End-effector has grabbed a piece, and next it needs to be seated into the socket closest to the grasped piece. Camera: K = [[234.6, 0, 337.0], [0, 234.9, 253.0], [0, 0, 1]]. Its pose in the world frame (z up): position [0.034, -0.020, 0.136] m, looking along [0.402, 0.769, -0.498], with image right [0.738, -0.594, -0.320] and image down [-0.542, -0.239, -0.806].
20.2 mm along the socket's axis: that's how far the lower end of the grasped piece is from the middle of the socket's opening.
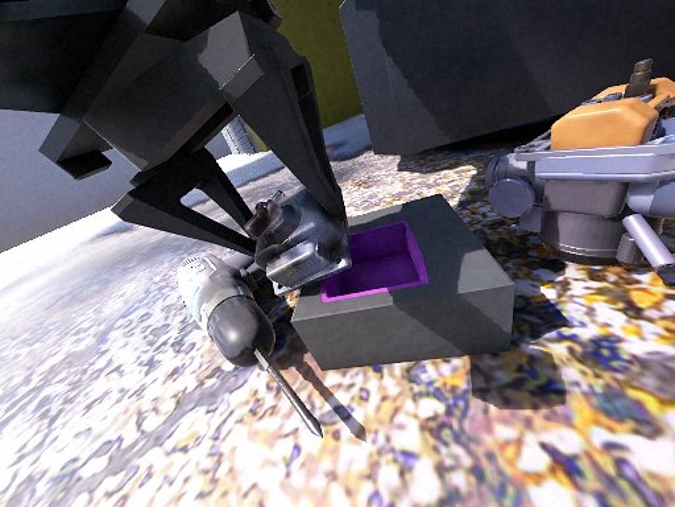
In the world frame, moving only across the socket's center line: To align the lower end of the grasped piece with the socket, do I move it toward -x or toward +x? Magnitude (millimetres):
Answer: +x, 22.9 mm

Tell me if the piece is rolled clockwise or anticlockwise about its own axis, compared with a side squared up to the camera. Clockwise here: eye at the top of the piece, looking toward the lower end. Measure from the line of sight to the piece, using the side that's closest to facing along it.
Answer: Clockwise

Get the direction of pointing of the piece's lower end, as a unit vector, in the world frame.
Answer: [0.42, 0.10, -0.90]

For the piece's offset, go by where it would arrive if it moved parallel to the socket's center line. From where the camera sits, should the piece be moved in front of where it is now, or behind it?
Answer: in front

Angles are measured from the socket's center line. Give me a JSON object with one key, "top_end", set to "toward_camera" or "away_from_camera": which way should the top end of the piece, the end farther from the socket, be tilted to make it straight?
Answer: {"top_end": "away_from_camera"}

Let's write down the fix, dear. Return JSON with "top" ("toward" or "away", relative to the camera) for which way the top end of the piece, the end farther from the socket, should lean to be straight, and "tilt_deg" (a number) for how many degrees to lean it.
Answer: {"top": "away", "tilt_deg": 18}

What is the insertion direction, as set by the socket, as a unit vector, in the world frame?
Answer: [0.00, 0.00, -1.00]

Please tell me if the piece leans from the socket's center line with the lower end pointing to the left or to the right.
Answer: Right

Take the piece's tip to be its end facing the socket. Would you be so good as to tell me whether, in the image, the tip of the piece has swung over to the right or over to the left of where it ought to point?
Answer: It has swung 19° over to the right.

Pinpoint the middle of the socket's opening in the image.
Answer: [367, 255]

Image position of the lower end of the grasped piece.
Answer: [310, 241]

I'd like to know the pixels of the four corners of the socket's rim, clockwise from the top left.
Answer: [330, 240], [405, 221], [425, 280], [317, 300]

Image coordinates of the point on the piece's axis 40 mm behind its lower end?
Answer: [266, 204]

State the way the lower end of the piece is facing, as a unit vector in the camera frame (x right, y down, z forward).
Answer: [0.54, 0.47, 0.70]

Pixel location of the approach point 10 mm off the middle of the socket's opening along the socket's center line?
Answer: [363, 243]

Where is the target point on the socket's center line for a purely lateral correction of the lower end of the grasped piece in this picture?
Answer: [359, 229]

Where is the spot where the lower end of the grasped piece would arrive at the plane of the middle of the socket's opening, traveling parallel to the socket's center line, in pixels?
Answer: [321, 264]

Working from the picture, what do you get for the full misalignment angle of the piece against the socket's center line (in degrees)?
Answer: 26°
